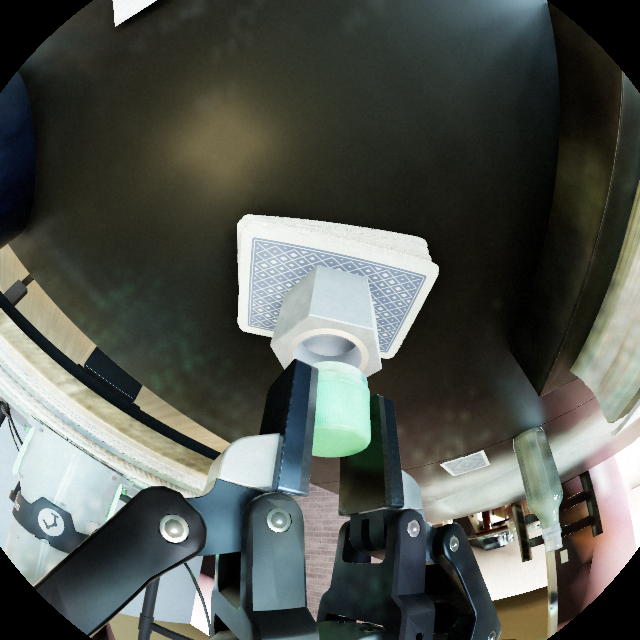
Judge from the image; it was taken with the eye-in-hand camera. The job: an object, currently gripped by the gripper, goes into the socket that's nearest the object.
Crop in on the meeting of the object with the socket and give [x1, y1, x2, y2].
[220, 260, 450, 490]
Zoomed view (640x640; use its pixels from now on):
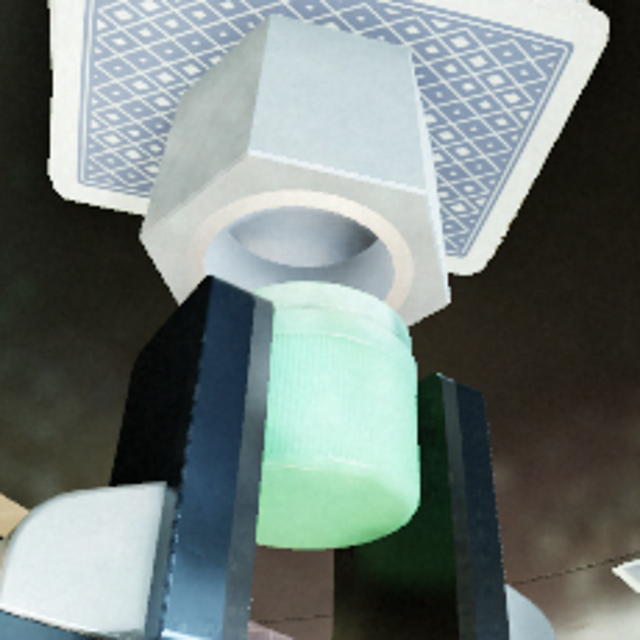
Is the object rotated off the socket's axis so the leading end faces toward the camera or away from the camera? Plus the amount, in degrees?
0 deg
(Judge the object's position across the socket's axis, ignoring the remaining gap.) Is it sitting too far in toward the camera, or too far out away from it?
Too far in toward the camera
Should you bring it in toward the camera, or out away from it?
Out away from it
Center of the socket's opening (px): (299, 275)
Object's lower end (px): (308, 345)
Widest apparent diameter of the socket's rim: 190 px
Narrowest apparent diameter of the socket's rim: 126 px
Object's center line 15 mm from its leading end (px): (303, 452)
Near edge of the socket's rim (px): (302, 205)
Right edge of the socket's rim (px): (394, 280)
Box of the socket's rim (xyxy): [204, 206, 394, 332]
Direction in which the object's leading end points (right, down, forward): [0.06, -0.65, 0.76]
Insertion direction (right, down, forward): [0.07, -0.65, 0.76]
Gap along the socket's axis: 14 mm
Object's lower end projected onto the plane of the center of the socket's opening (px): (313, 260)
